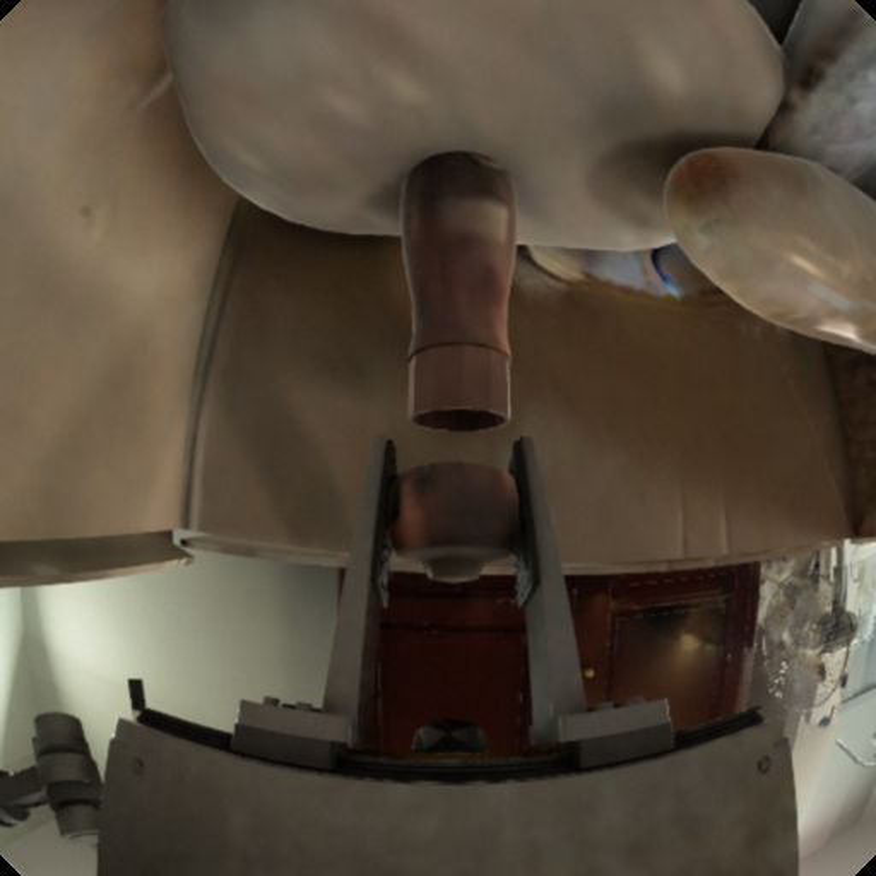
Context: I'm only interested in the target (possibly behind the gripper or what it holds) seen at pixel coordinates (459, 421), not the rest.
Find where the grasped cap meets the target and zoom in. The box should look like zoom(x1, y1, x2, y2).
zoom(310, 340, 620, 650)
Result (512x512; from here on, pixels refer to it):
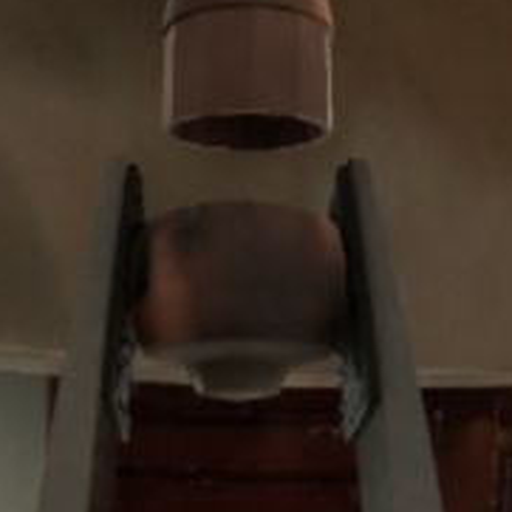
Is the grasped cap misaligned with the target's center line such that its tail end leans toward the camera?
Yes
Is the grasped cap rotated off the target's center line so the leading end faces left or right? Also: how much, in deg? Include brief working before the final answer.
Leading end at (239, 237)
30 mm back along its center line: (237, 391)
If it were straight, that would be at (236, 391)
The difference has a component of 1.1 px right
At about 5.33 px/mm, that's 1.1 / 5.33 = 0.2 mm
Its tail end leans asin(0.2 / 30) = 0° that way
Final answer: 0 degrees
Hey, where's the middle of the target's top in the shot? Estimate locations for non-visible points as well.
(247, 133)
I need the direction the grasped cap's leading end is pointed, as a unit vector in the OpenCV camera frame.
[0.02, -0.90, 0.43]
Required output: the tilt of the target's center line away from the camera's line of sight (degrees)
76 degrees
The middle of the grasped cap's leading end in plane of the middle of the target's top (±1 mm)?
No
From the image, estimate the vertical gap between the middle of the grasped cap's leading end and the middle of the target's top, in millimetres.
21.4 mm
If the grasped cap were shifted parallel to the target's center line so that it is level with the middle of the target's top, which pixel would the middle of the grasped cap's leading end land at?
(240, 131)
